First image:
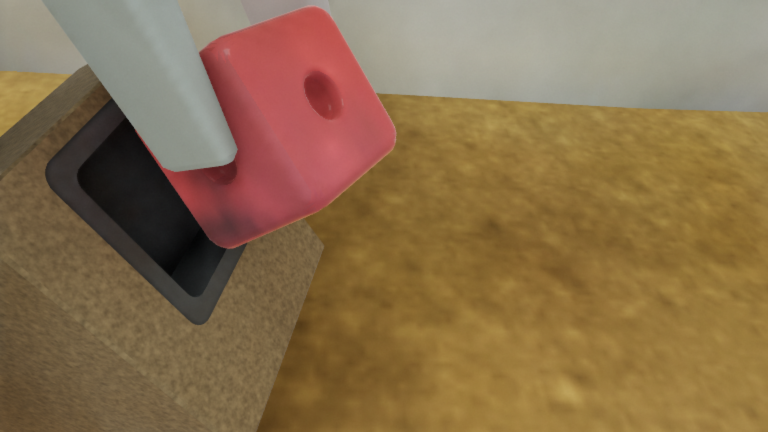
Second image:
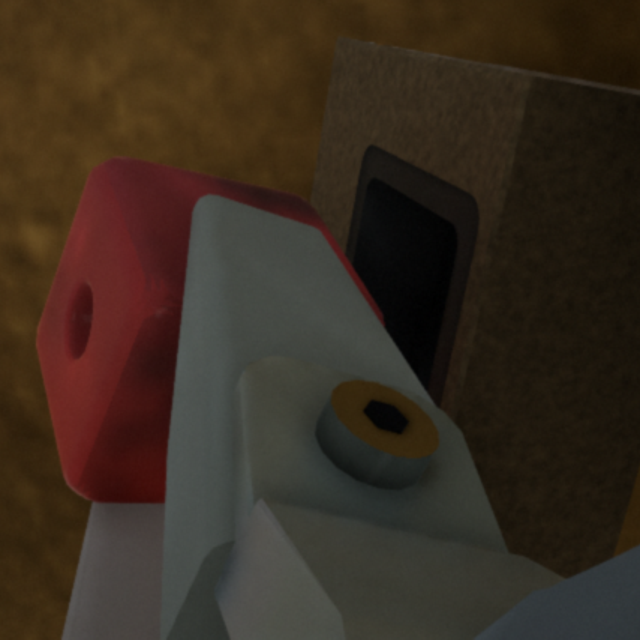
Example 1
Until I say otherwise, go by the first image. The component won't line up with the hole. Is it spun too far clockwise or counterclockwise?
It's spun 18° too far clockwise.

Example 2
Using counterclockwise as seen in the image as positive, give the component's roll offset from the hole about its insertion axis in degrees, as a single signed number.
-18

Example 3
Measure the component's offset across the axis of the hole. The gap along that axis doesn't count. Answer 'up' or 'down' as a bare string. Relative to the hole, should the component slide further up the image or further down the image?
down

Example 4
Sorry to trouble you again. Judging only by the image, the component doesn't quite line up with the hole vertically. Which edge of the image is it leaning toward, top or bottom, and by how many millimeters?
Top, 3.0 mm

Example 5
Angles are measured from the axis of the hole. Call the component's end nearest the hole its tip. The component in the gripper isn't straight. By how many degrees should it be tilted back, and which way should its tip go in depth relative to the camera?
11°, tip toward the camera

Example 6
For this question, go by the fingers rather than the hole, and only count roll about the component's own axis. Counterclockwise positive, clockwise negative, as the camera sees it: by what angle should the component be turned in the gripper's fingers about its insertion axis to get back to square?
2°

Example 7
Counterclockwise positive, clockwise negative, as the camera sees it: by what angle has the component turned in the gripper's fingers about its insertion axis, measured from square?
-2°

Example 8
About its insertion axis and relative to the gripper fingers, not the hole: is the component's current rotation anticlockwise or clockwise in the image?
clockwise

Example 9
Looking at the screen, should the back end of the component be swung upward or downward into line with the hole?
downward

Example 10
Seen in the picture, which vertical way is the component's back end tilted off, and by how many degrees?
Up, 7°

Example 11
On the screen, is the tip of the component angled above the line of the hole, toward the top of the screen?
No

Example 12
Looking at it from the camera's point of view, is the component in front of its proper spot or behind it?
behind

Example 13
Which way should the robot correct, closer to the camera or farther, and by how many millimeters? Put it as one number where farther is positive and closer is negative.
-3.7 mm
